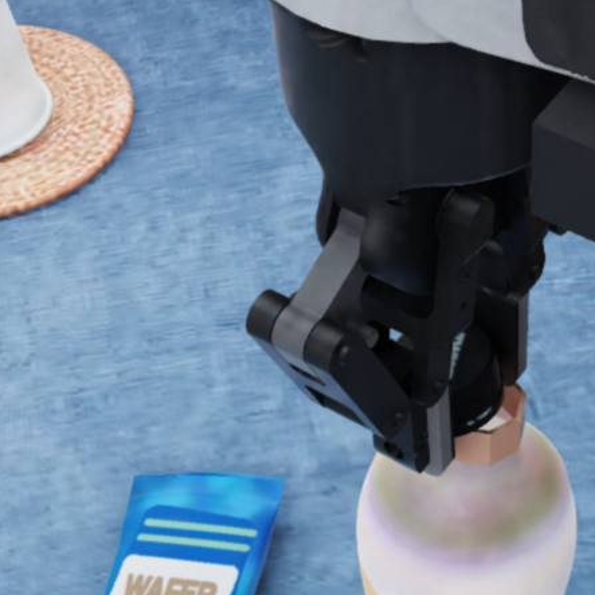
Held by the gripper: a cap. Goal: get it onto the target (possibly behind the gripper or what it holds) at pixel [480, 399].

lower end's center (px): (448, 396)
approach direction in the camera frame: [0.01, 0.70, 0.71]
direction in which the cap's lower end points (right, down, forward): [0.19, 0.71, 0.68]
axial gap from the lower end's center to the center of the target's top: 0.37 cm
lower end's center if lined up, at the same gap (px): (480, 390)
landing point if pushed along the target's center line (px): (448, 405)
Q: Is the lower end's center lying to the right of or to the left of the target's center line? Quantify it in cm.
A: left, 0.92 cm
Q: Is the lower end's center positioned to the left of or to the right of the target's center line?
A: left
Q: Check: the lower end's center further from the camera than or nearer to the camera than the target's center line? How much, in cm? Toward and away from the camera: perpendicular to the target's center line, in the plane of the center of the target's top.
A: nearer, 0.26 cm
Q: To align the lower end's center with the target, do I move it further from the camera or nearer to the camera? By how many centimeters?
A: further, 0.26 cm
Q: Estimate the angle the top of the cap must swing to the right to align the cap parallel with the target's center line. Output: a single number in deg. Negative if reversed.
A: 10.1
